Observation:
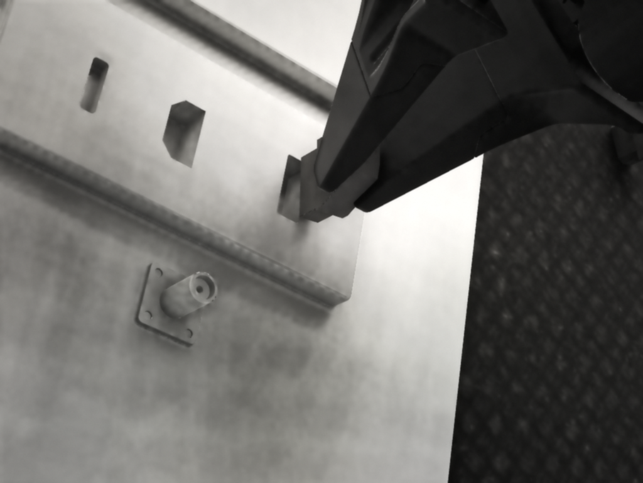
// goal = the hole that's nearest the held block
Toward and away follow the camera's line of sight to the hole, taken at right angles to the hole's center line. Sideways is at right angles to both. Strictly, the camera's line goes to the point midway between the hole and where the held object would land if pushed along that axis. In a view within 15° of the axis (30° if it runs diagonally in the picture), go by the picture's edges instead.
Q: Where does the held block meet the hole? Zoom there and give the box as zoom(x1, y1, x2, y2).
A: zoom(260, 120, 380, 240)
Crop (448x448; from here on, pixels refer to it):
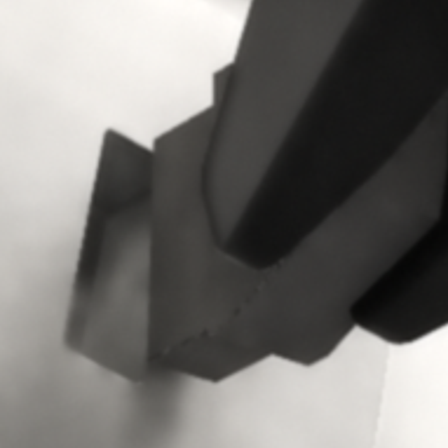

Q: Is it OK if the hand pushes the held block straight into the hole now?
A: Not yet. Turn the held block 10 deg clockwise, as seen from its tail end. Move the held block 2.6 mm up in the image and 2.6 mm towards the camera. Then slide it straight in.
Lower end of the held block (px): (185,260)
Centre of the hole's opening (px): (124,255)
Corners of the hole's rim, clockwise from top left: (106,126), (184,169), (143,386), (62,344)
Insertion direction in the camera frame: [-0.60, 0.30, 0.74]
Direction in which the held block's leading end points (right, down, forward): [-0.60, 0.29, 0.74]
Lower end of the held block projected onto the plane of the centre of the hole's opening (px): (163,272)
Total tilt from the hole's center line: 1 deg
